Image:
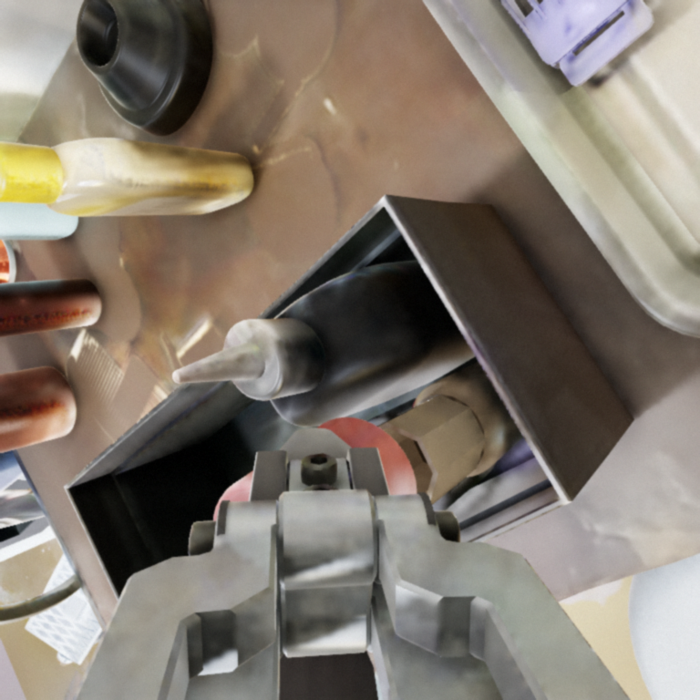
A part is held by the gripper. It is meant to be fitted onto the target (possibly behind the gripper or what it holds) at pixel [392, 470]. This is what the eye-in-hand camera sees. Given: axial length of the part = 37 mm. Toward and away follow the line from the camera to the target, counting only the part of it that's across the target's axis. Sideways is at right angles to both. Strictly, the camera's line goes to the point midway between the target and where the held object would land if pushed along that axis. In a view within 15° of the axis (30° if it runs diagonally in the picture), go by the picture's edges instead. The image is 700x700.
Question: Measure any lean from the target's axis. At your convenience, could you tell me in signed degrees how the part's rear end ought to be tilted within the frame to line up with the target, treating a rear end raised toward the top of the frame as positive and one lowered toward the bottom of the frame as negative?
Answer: +4.9°

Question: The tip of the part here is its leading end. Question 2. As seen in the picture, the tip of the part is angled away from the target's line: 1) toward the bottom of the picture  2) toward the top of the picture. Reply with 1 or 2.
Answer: 2
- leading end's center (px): (358, 476)
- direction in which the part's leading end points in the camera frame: [0.50, -0.23, 0.84]

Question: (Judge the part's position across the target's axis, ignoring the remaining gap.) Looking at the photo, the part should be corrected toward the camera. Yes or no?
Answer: No

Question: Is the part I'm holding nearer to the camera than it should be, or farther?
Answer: It's nearer than it should be.
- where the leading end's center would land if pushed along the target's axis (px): (392, 456)

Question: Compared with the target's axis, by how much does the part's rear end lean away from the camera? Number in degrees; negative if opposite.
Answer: -0.1
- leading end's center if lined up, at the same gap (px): (359, 492)

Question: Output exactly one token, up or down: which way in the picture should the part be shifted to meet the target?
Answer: down
